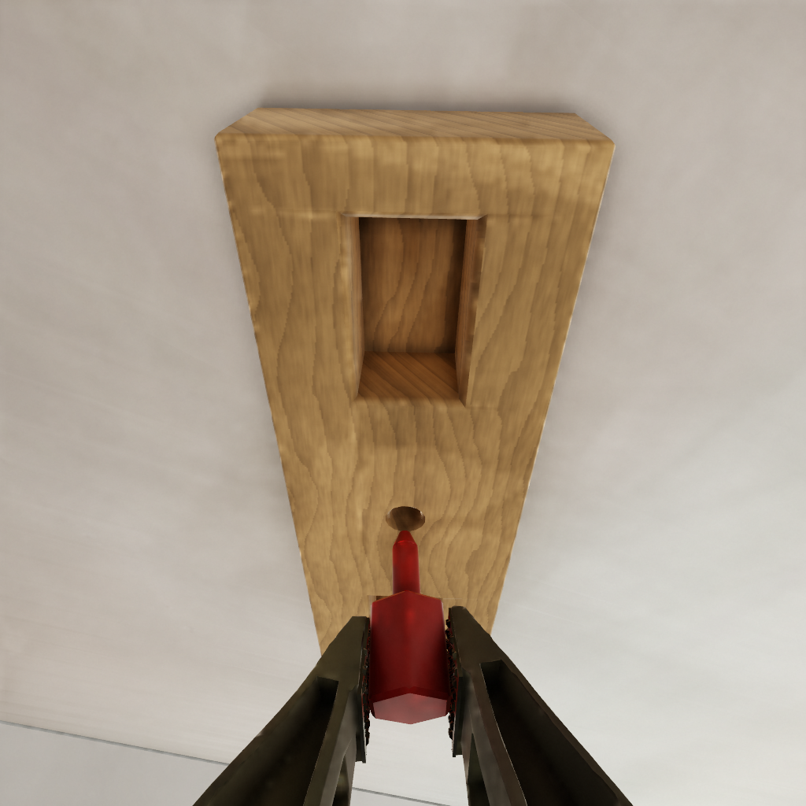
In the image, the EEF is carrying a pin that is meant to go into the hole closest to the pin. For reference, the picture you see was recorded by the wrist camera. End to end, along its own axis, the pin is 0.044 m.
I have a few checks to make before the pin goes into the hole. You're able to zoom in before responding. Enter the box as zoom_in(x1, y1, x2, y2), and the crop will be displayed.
zoom_in(350, 500, 510, 660)
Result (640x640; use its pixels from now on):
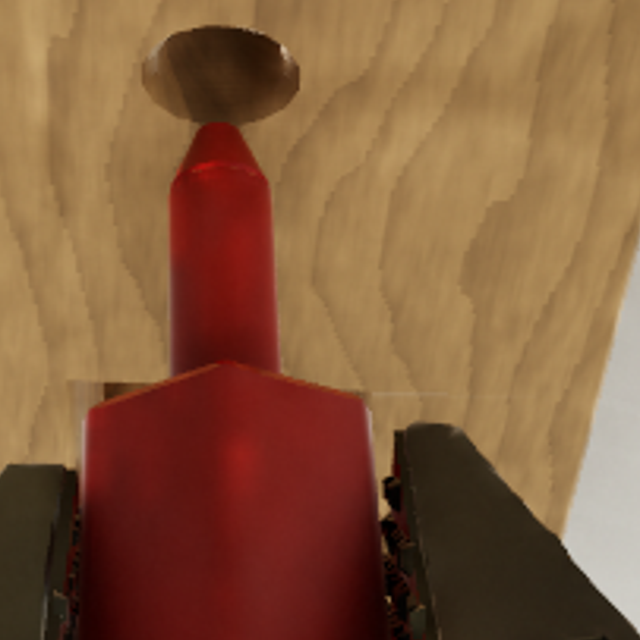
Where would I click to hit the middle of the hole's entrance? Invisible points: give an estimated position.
[220, 77]
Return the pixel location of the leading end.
[218, 132]
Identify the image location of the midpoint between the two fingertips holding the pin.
[230, 518]
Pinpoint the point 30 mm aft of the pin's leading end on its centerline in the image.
[231, 566]
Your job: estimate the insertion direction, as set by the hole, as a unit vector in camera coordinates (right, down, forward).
[0.03, -0.63, 0.78]
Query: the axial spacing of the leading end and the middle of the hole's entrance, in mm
2 mm
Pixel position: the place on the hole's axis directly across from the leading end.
[219, 105]
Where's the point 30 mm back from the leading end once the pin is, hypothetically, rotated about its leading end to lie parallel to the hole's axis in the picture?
[202, 565]
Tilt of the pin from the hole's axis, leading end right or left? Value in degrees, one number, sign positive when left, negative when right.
3
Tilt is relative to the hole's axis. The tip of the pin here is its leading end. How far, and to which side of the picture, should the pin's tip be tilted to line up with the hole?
3° to the right
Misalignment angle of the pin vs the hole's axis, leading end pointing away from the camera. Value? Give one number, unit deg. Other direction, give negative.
0
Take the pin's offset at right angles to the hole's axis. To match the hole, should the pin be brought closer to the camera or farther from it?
Closer
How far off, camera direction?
3 mm too far from the camera.
